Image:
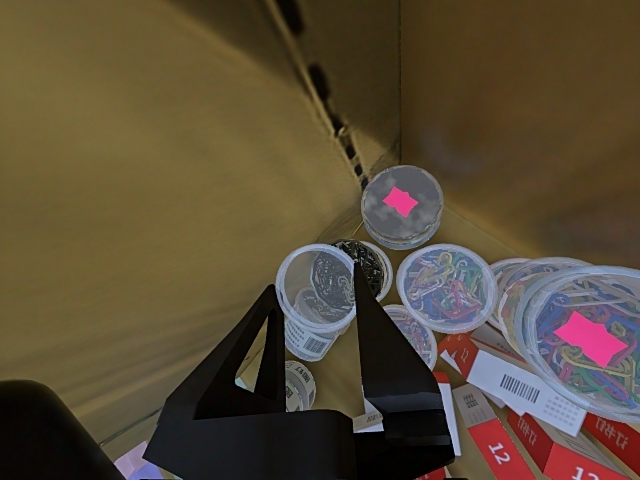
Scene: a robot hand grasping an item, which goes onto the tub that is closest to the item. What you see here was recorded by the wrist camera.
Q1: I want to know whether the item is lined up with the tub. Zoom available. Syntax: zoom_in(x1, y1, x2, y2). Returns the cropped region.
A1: zoom_in(250, 200, 440, 390)
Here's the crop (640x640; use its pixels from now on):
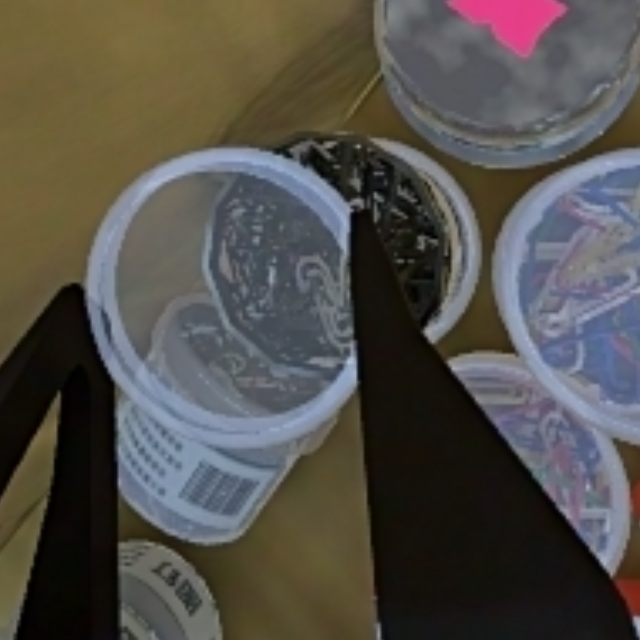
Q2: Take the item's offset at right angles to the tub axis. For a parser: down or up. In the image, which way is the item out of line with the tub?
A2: down
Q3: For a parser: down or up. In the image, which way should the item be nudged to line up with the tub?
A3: up
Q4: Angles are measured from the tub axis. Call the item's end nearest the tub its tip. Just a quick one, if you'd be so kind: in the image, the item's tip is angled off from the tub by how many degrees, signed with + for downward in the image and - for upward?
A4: -10°
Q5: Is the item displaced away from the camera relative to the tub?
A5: Yes
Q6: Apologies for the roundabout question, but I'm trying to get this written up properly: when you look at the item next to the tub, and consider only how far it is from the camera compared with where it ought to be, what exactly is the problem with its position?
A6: It's too far from the camera
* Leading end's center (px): (235, 290)
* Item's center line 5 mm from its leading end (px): (228, 297)
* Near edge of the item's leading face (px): (377, 263)
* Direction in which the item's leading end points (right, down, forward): [0.26, -0.06, 0.96]
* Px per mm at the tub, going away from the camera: 5.0
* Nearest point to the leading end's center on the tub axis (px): (308, 254)
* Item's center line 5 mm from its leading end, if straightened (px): (226, 292)
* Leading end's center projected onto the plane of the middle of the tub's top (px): (247, 287)
